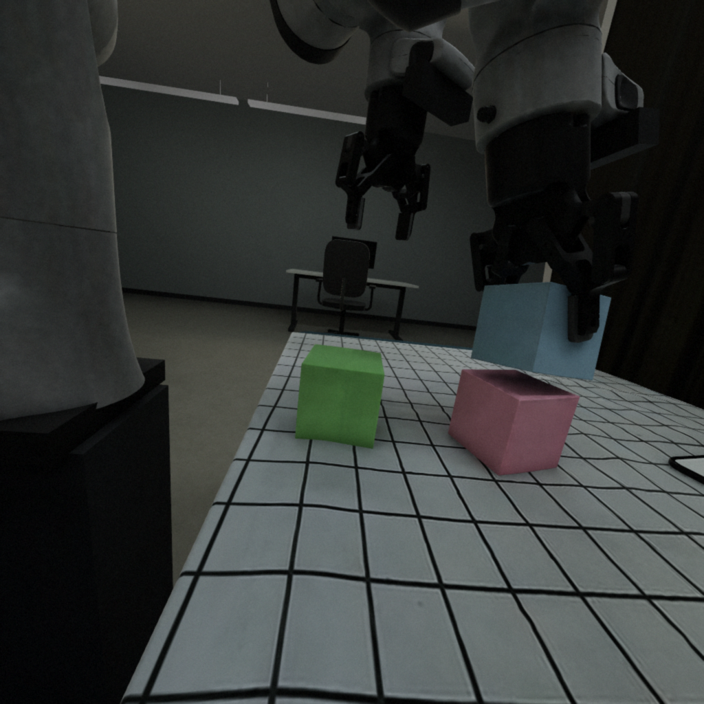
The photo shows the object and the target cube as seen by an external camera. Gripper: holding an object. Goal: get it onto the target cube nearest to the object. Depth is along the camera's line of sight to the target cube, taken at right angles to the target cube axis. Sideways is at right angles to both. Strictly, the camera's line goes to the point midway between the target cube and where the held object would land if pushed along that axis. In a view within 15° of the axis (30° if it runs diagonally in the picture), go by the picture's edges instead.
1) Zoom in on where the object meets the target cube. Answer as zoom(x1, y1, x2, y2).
zoom(450, 260, 680, 490)
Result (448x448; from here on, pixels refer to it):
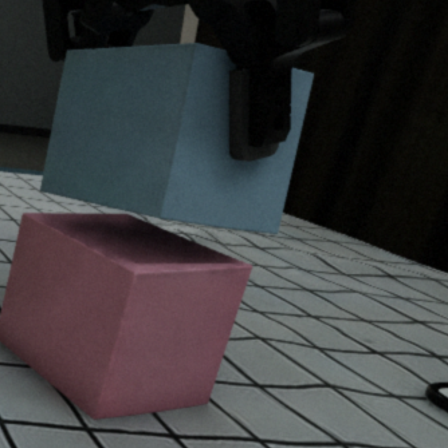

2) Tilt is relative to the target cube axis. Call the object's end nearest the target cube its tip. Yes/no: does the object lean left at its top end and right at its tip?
yes

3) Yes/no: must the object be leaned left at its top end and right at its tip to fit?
no

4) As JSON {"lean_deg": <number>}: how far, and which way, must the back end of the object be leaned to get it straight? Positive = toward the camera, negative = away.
{"lean_deg": 9}

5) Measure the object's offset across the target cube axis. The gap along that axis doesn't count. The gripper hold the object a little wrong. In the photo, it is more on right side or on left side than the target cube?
Right side

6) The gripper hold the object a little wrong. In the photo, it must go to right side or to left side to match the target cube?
Left side

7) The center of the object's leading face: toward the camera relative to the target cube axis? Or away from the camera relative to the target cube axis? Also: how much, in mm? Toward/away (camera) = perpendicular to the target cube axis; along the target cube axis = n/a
Can't tell exactly from this view: probably between 0 mm and 11 mm away. A closer look or another angle would help.
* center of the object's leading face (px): (151, 212)
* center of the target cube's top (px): (130, 237)
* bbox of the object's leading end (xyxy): [39, 192, 279, 235]
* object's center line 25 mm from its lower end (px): (162, 160)
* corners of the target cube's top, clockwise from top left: (21, 212), (127, 212), (255, 266), (135, 270)
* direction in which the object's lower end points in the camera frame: [-0.15, 0.98, 0.09]
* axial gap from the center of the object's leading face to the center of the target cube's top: 13 mm
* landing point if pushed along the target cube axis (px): (144, 238)
